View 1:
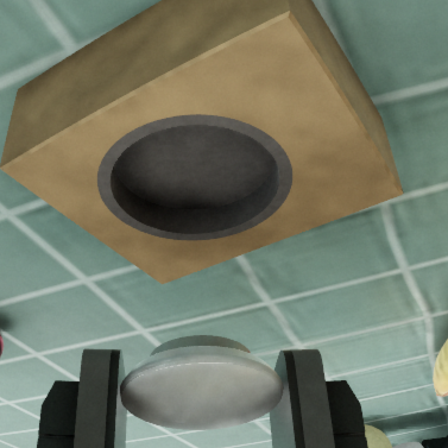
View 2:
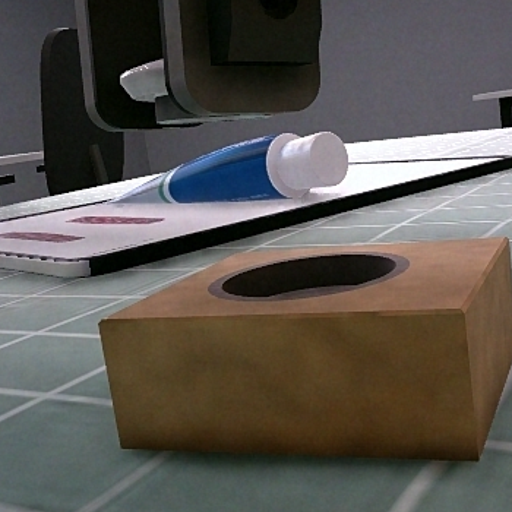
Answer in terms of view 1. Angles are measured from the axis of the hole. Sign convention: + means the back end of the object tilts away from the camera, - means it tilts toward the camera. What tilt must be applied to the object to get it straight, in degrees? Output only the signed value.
+5
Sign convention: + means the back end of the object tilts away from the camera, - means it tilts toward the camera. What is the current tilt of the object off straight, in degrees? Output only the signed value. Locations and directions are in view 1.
-5
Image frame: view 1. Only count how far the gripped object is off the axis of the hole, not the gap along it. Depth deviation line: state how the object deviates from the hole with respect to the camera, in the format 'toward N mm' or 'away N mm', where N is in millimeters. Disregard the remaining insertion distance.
away 14.8 mm
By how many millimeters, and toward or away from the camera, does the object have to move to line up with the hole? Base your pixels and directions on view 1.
14.8 mm toward the camera.
